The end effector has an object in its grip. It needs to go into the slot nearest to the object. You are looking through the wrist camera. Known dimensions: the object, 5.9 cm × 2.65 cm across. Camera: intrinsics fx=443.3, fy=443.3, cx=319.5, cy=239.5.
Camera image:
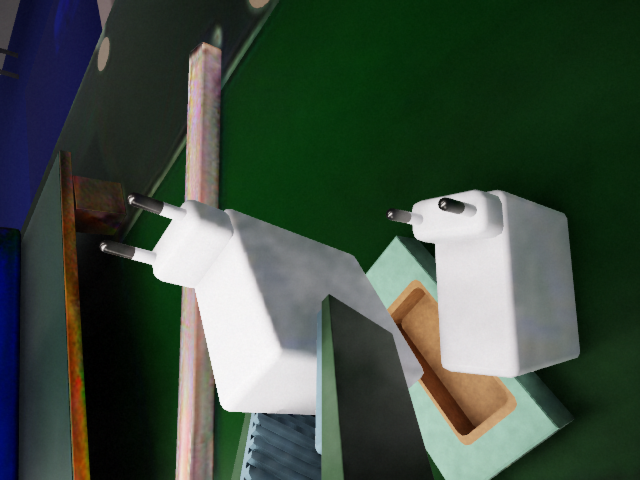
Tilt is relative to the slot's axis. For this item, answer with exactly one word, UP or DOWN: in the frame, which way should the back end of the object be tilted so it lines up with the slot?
DOWN

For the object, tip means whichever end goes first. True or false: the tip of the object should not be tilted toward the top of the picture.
False

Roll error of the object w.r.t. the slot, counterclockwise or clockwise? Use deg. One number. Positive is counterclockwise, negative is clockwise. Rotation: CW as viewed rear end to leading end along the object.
0

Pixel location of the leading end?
[366, 329]

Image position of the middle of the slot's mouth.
[439, 357]

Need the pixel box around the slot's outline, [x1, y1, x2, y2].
[382, 284, 511, 438]

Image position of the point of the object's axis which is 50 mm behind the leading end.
[258, 304]

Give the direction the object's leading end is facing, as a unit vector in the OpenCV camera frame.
[0.72, 0.28, 0.63]

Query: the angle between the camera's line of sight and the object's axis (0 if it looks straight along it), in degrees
42 deg

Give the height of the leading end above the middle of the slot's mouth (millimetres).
49.7 mm

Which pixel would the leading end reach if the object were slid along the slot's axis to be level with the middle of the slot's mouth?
[436, 323]

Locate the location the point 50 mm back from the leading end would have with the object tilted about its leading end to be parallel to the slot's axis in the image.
[257, 338]

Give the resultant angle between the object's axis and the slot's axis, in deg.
12 deg
